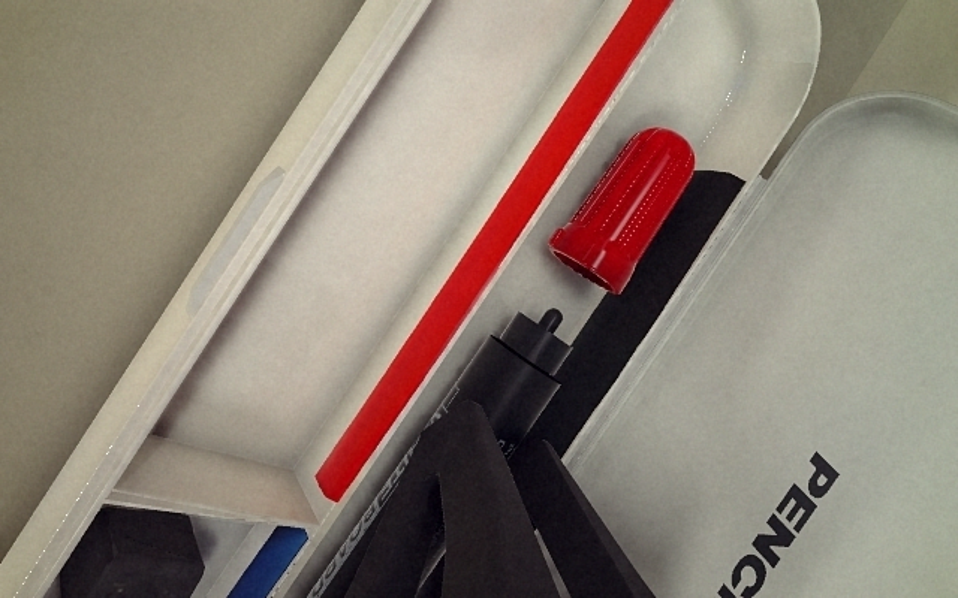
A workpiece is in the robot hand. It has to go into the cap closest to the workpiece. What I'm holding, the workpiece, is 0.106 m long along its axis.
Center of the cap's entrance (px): (582, 271)
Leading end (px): (558, 309)
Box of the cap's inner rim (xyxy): [553, 251, 613, 290]
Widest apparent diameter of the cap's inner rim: 71 px
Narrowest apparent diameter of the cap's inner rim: 8 px
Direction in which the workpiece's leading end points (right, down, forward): [0.57, -0.82, -0.02]
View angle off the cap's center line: 83 deg
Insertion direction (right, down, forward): [0.56, -0.83, -0.02]
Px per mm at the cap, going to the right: 4.7
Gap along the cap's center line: 9.7 mm
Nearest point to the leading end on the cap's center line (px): (557, 308)
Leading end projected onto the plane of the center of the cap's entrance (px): (585, 271)
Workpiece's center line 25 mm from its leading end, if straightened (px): (491, 408)
